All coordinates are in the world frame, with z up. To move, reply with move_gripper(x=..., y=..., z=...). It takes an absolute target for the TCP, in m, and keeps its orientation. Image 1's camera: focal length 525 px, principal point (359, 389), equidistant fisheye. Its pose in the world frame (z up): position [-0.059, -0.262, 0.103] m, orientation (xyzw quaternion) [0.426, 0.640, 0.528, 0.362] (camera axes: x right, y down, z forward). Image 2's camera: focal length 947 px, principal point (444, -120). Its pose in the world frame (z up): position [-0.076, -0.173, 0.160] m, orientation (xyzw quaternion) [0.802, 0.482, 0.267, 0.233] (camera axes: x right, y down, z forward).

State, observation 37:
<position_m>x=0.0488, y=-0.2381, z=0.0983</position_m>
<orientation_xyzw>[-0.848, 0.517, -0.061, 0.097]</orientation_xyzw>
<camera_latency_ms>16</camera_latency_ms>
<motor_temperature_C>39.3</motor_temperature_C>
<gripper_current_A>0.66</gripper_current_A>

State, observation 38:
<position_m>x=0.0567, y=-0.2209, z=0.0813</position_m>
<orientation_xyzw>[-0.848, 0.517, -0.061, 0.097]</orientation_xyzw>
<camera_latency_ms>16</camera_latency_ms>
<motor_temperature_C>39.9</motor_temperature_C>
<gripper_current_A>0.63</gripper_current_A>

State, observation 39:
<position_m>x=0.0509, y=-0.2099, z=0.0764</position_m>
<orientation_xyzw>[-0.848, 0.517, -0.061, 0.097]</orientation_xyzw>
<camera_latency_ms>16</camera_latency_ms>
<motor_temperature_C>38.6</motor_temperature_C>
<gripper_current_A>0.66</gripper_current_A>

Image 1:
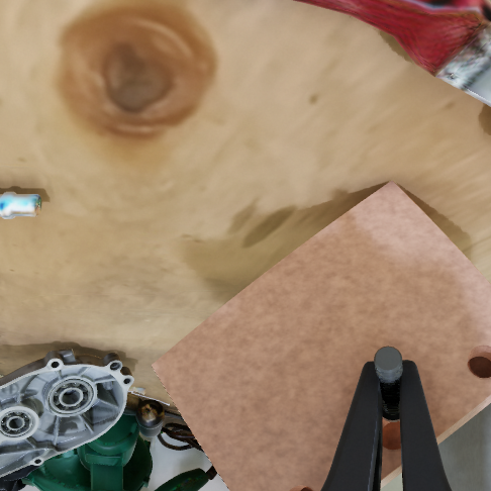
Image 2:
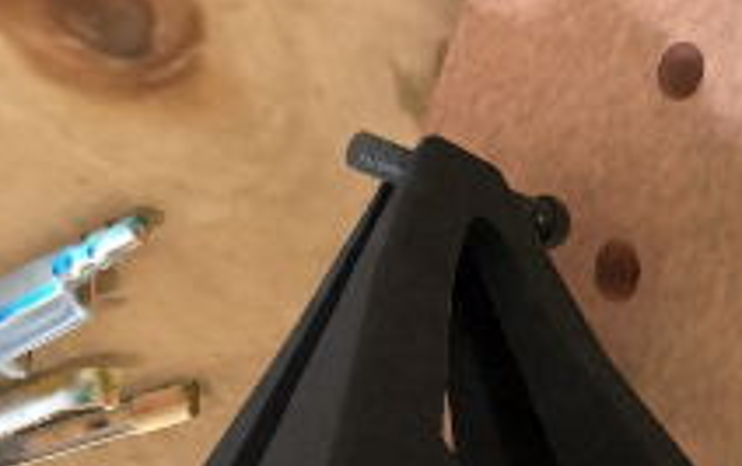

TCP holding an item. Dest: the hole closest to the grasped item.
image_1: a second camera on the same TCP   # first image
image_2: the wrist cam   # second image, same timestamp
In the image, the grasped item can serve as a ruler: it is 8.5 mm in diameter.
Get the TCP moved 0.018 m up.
move_gripper(x=0.0509, y=-0.2099, z=0.0944)
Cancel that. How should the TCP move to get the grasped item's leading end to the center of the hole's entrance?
move_gripper(x=0.0619, y=-0.2046, z=0.0818)
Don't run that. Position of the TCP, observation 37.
x=0.0488, y=-0.2381, z=0.0983
